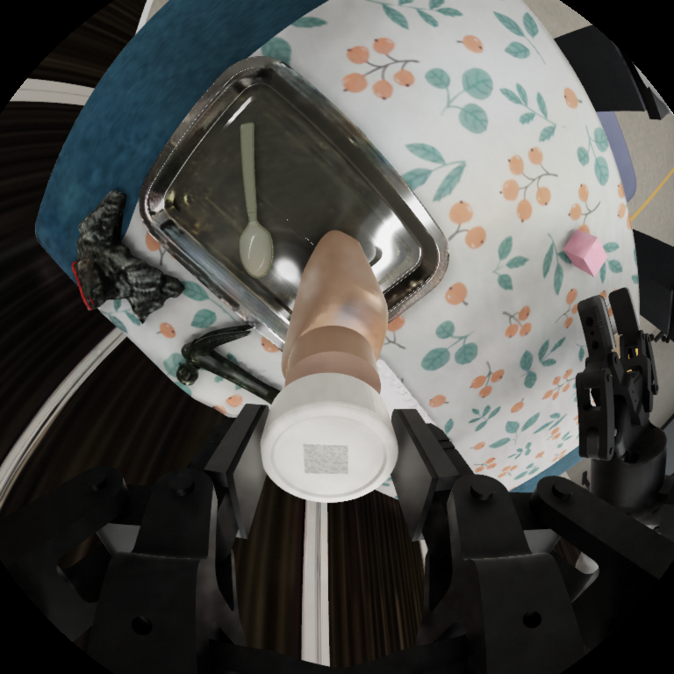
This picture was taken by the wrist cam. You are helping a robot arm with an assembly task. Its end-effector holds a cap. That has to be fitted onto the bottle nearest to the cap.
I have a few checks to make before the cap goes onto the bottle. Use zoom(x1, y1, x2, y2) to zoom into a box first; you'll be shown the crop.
zoom(220, 330, 440, 550)
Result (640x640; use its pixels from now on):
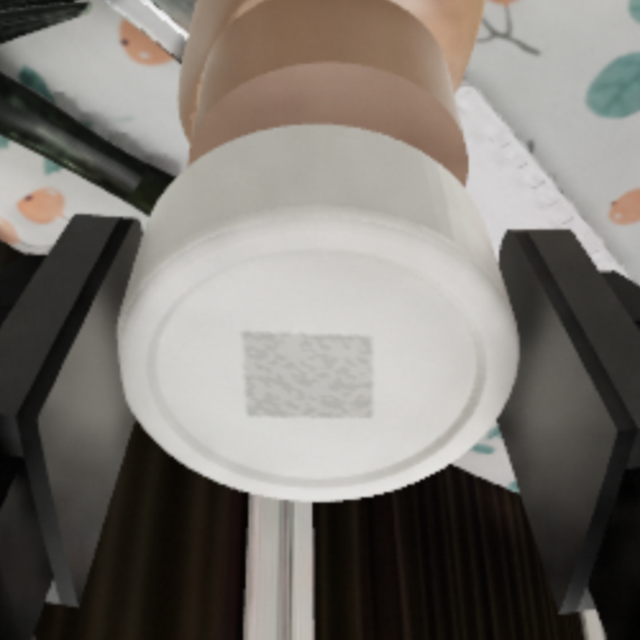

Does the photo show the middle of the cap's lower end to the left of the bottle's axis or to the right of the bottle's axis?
Left

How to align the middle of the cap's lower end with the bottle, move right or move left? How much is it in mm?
1.7 mm right

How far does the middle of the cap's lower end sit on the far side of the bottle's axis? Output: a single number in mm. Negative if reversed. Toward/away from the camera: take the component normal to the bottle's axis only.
1.5

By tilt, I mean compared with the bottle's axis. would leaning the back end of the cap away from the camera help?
yes

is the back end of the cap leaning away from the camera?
no
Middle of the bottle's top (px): (328, 178)
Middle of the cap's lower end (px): (316, 279)
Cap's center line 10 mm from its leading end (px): (316, 334)
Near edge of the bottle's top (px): (328, 61)
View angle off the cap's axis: 36.7 degrees
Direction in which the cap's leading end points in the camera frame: [-0.03, -0.32, 0.95]
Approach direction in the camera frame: [-0.03, -0.52, 0.85]
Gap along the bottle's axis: 15.9 mm
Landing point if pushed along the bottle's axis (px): (315, 187)
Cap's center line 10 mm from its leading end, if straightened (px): (316, 348)
